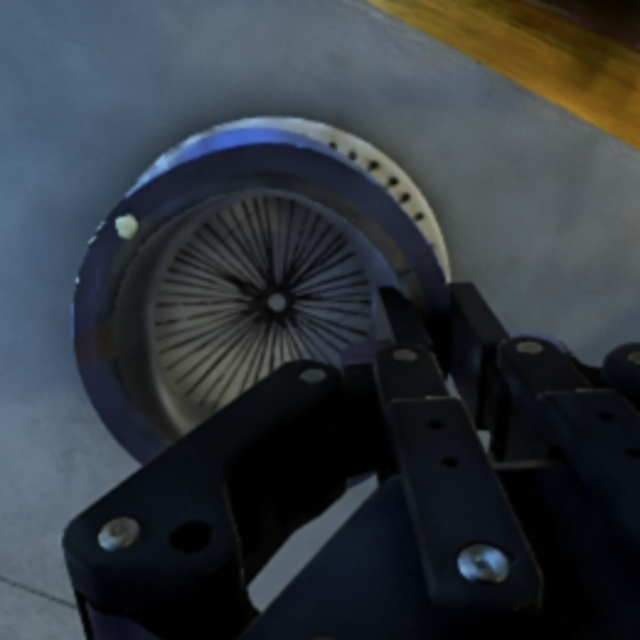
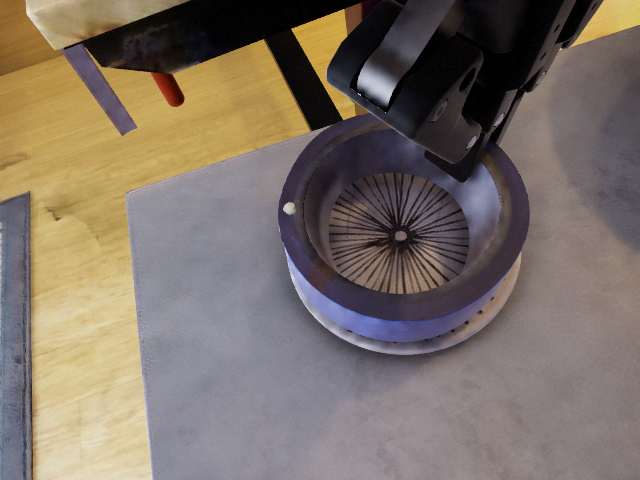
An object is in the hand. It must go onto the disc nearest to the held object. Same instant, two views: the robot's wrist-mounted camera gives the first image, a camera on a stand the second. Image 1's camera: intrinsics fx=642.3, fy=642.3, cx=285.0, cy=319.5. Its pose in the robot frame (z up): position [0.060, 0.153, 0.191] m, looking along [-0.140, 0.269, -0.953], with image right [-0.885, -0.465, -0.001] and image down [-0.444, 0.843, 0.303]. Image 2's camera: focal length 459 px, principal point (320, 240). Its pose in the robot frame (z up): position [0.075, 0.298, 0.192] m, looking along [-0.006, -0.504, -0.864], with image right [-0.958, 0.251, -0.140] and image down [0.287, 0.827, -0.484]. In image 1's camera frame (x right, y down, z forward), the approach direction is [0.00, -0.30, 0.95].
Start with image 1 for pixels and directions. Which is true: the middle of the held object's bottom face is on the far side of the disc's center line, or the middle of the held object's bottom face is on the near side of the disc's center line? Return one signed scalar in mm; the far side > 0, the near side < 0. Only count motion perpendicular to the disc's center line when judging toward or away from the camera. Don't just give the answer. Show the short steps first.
Image 1: leading end at (264, 307), disc at (274, 301)
Image 2: leading end at (394, 230), disc at (399, 236)
Let g be the gap along the axis, d the offset away from image 1's camera, and s the offset to the right in image 1
s ≈ -2.9 mm
In image 1 it looks 1.9 mm out along the axis: 0.28 g + 0.96 d + 0.03 s = 1.9
In image 2 it looks 2.6 mm out along the axis: 0.49 g - 0.64 d + 0.59 s = 2.6
Solving: g = 8.3 mm, d = -0.4 mm
Final answer: -0.4

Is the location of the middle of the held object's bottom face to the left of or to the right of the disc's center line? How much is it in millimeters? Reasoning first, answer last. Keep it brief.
Leading end at (264, 307), disc at (274, 301)
Gap along the axis ≈ 8.4 mm
Pushed straight on, it lands at (265, 299)
Its miss has a component of 9.8 px left
Scale that way ≈ 3.38 px/mm
Offset = 9.8 / 3.38 = 2.9 mm
Final answer: 2.9 mm left

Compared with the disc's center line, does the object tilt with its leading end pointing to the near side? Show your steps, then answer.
Leading end at (264, 307)
20 mm back along its center line: (260, 332)
If it were straight, that would be at (261, 330)
The difference has a component of 2.6 px to the far side
At about 3.73 px/mm, that's 2.6 / 3.73 = 0.7 mm
Its back end leans asin(0.7 / 20) = 2° that way, so its leading end points to the near side
Final answer: yes

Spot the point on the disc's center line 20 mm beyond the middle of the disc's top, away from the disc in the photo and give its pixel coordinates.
(273, 322)

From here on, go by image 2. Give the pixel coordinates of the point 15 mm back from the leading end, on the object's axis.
(394, 212)

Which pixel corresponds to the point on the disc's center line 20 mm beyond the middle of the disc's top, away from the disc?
(399, 212)

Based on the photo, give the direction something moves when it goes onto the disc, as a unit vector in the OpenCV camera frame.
[0.14, 0.48, 0.86]

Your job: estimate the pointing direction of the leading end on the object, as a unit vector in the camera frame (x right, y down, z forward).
[0.13, 0.45, 0.88]

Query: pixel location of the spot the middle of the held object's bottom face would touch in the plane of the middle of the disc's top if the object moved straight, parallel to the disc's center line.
(394, 239)

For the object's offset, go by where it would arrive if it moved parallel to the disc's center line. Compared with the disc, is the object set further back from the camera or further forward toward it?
Further forward

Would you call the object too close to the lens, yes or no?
Yes

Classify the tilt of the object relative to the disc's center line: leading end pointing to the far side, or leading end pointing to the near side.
far side

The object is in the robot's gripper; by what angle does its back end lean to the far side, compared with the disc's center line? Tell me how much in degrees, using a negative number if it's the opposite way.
-2
